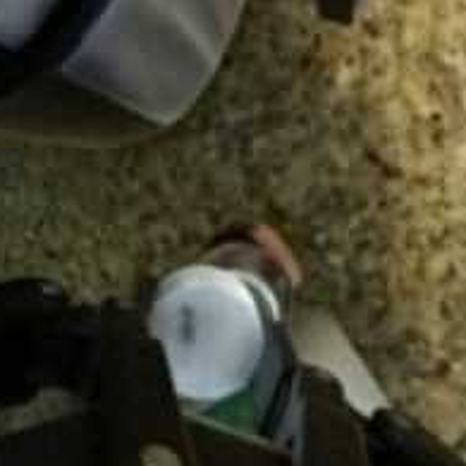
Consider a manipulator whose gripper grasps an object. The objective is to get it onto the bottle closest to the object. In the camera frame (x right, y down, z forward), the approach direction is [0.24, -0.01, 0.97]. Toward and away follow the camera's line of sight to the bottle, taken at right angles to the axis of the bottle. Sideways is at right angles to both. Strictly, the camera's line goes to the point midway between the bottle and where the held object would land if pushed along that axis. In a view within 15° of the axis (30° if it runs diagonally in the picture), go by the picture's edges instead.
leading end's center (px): [200, 321]
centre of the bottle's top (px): [229, 324]
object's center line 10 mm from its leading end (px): [201, 331]
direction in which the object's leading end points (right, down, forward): [0.02, -0.06, 1.00]
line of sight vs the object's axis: 20 degrees

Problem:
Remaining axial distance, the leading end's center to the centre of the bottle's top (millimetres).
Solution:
Can't tell exactly from this far: about 3 to 22 mm. A closer look would help.
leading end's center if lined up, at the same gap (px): [225, 332]

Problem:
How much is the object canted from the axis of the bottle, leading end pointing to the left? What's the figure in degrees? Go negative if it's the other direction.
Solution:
13

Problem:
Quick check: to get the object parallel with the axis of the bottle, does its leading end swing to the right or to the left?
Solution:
right
